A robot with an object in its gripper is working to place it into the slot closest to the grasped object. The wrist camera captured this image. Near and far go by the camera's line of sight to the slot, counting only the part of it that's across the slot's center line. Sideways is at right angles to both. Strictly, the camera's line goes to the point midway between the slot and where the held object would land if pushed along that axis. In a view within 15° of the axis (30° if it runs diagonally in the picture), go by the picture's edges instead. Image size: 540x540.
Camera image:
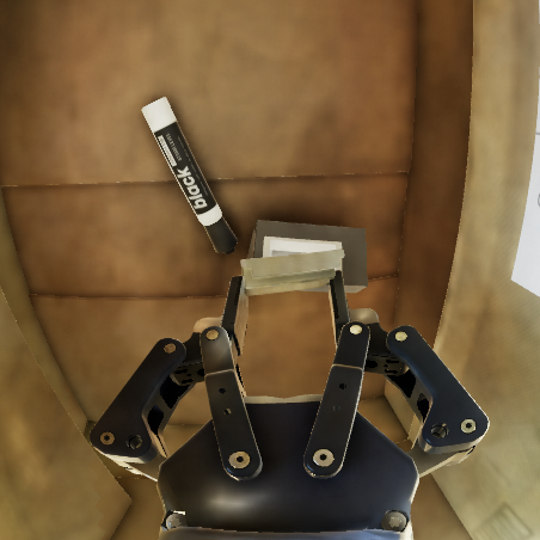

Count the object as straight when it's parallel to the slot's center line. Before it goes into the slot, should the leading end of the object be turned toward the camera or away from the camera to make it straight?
toward
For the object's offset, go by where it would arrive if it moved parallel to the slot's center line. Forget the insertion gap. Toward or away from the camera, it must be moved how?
Away from the camera
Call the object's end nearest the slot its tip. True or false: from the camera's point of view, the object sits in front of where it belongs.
True
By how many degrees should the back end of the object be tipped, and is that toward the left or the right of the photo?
9.8°, toward the left.
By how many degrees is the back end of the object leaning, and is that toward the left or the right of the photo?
9.8°, toward the right.
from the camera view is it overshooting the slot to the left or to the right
to the left
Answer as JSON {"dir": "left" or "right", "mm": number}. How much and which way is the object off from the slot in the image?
{"dir": "left", "mm": 6}
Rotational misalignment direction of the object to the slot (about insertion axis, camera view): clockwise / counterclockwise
counterclockwise
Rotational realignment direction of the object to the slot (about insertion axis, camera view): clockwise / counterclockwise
clockwise
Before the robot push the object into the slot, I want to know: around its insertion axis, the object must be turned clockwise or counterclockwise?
Clockwise
